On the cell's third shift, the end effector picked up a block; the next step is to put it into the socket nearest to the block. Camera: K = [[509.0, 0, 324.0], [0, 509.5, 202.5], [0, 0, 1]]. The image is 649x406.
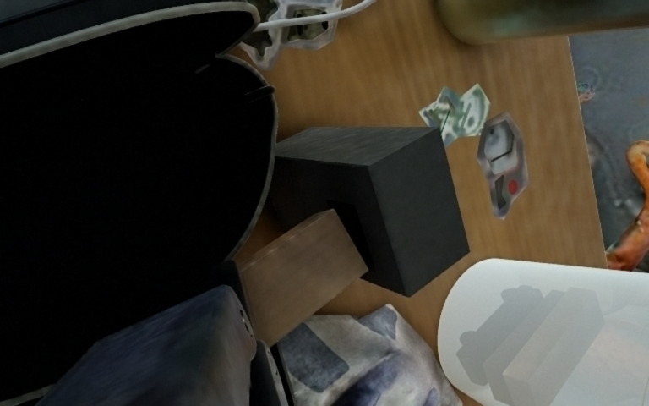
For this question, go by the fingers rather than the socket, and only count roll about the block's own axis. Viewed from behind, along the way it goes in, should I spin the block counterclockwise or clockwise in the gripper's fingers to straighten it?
clockwise
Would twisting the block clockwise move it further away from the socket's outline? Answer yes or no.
No
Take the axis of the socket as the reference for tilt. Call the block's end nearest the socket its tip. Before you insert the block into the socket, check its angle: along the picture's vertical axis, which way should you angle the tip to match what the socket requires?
Down
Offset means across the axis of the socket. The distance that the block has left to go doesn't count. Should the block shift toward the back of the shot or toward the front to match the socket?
Toward the back
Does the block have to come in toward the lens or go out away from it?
out
